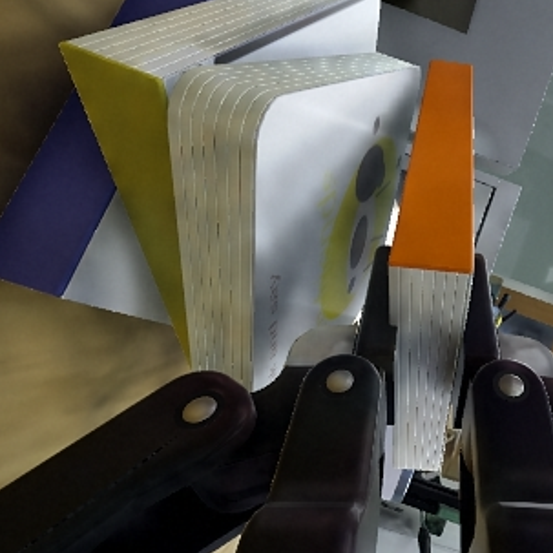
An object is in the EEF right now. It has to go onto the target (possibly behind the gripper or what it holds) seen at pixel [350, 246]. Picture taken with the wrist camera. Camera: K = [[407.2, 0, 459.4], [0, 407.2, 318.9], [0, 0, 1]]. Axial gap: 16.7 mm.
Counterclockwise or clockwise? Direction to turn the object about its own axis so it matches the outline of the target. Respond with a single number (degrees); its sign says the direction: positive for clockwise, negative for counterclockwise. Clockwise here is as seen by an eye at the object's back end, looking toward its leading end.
12.3
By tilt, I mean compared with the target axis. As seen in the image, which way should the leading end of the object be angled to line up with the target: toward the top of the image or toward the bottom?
top
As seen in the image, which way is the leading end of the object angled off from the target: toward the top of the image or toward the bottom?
bottom
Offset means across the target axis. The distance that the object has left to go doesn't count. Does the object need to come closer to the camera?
Yes.
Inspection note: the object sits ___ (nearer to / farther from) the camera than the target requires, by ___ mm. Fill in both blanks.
Farther from, 12 mm
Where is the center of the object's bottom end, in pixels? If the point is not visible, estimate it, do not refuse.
(409, 266)
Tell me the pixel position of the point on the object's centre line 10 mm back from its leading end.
(441, 269)
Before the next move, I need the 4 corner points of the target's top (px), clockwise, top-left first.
(257, 101), (424, 63), (376, 286), (255, 483)
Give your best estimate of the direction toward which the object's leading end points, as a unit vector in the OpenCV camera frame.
[-0.99, -0.08, -0.06]
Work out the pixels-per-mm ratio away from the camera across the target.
0.9
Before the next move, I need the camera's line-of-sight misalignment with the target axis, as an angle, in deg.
76.1°
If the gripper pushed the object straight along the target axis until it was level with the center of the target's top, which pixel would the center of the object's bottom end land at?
(359, 249)
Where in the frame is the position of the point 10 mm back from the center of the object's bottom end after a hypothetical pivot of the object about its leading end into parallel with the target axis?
(439, 277)
